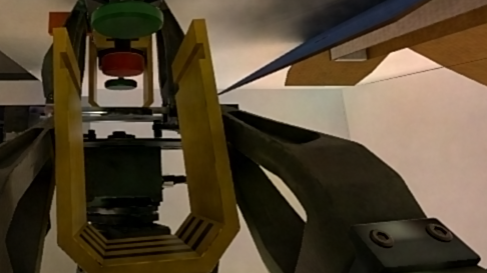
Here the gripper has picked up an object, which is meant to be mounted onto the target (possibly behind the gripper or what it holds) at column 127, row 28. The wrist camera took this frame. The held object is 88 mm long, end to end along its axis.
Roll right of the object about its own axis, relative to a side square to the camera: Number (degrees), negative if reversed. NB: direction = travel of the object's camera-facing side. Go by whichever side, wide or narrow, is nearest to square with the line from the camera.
3.9

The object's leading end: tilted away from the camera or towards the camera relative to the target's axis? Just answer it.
Away

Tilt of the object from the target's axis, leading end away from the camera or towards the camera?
Away

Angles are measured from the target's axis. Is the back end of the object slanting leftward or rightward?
It slants rightward.

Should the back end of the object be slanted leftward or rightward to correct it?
It should be slanted leftward.
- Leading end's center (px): [127, 49]
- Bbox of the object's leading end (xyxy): [52, 17, 205, 72]
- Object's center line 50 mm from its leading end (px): [137, 160]
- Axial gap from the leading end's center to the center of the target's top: 8.5 mm
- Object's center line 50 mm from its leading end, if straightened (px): [128, 160]
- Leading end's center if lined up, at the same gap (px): [127, 47]
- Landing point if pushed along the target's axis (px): [127, 31]
